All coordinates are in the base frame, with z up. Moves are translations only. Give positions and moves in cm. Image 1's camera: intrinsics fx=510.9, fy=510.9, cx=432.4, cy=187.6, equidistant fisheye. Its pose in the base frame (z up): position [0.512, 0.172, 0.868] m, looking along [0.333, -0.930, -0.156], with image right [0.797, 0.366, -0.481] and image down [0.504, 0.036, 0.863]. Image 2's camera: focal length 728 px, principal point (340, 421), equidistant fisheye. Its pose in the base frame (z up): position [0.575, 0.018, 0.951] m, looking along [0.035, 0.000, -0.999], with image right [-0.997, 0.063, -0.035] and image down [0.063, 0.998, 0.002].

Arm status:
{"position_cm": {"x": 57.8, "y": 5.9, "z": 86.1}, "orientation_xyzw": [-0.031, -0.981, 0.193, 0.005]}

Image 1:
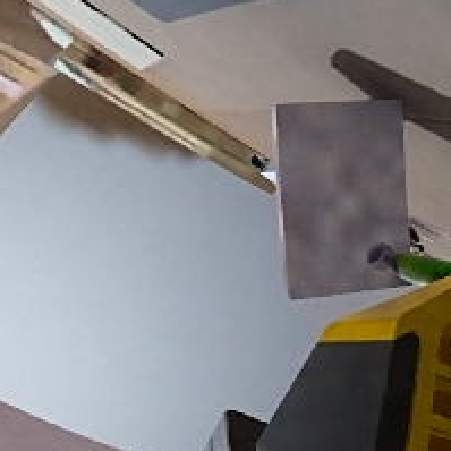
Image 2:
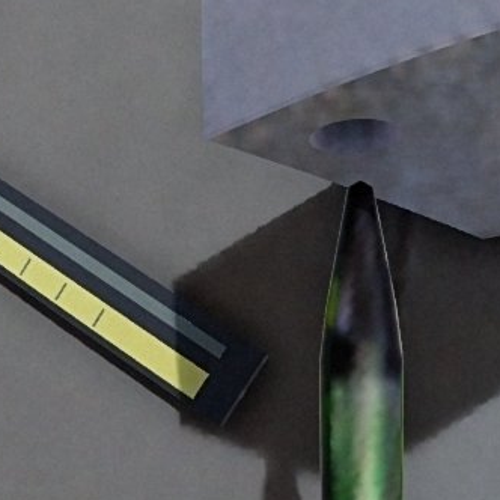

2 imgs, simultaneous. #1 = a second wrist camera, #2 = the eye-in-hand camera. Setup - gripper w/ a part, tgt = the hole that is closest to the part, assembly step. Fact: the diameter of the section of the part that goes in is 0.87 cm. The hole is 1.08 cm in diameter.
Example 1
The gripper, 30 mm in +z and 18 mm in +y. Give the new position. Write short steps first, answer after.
Now at {"x": 57.8, "y": 5.9, "z": 86.1}
Move by {"x": 0.0, "y": 1.8, "z": 3.0}
x: 57.8 + 0.0 = 57.8
y: 5.9 + 1.8 = 7.7
z: 86.1 + 3.0 = 89.1
=> {"x": 57.8, "y": 7.7, "z": 89.1}

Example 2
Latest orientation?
[-0.031, -0.981, 0.193, 0.005]
